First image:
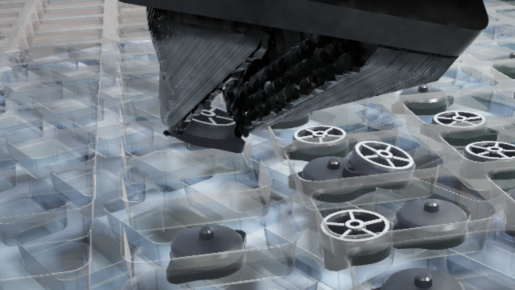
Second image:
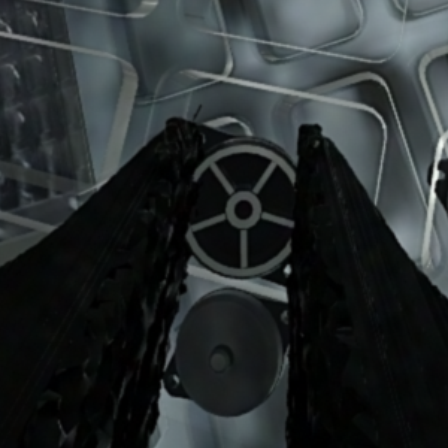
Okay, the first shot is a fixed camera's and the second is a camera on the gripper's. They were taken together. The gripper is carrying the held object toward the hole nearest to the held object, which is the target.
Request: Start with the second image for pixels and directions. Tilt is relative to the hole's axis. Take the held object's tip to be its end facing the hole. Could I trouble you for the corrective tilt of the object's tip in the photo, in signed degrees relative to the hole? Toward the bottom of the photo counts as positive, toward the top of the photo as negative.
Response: +8°

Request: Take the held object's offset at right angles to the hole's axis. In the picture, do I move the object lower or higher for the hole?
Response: Move it higher in the picture.

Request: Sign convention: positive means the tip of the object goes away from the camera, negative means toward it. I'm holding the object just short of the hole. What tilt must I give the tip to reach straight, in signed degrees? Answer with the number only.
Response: -14

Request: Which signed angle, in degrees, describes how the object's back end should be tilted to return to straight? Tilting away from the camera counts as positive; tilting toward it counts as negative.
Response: +14°
